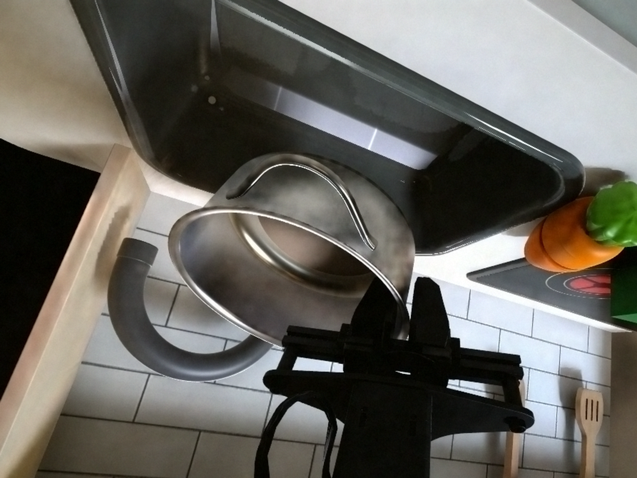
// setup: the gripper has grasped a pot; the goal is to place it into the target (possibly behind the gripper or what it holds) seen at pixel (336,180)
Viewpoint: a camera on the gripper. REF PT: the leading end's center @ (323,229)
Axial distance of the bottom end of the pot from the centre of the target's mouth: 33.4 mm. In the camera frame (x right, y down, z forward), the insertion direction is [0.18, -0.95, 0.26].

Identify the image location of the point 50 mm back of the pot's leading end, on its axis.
(289,299)

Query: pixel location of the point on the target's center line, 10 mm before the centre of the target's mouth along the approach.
(332,194)

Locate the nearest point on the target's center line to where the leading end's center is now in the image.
(324,230)

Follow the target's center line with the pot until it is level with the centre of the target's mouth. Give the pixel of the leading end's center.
(335,179)

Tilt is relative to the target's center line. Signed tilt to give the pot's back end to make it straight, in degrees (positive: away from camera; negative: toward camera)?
+20°

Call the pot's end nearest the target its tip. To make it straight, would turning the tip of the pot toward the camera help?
Yes

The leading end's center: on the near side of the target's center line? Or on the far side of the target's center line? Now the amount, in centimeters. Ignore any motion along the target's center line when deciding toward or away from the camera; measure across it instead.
near side, 0.07 cm

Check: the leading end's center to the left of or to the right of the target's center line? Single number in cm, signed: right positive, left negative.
-0.08

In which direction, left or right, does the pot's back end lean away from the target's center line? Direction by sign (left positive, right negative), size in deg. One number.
10

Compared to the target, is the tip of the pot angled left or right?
Right.
